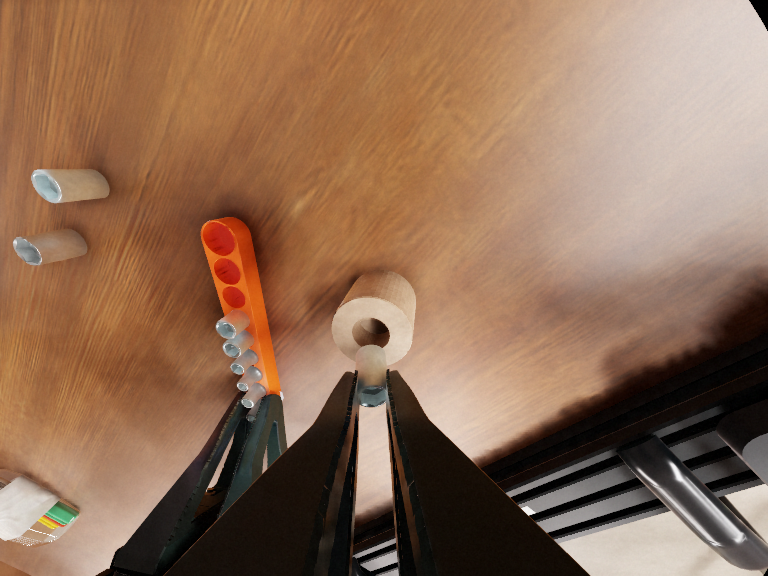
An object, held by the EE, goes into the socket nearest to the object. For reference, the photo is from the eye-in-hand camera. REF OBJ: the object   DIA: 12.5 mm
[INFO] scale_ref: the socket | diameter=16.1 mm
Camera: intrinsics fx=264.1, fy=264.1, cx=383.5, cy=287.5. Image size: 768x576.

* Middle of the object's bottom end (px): (370, 354)
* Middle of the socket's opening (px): (370, 334)
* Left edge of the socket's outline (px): (352, 328)
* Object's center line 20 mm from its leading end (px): (372, 396)
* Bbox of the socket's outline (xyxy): [352, 317, 389, 350]
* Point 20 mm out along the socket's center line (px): (359, 366)
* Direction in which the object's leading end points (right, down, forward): [-0.07, -0.51, 0.86]
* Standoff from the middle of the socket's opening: 3 mm
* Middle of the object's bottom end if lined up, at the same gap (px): (369, 338)
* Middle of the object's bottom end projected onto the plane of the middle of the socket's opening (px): (372, 350)
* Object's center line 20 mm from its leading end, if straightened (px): (359, 391)
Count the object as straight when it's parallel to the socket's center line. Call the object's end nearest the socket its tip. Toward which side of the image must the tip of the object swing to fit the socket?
Right
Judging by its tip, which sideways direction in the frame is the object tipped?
Left
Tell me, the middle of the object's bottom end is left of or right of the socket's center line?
Right
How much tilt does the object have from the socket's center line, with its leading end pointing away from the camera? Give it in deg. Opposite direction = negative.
-3
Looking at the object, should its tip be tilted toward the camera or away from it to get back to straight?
away
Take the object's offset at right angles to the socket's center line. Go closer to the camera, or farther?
Closer.
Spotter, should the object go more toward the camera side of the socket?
Yes
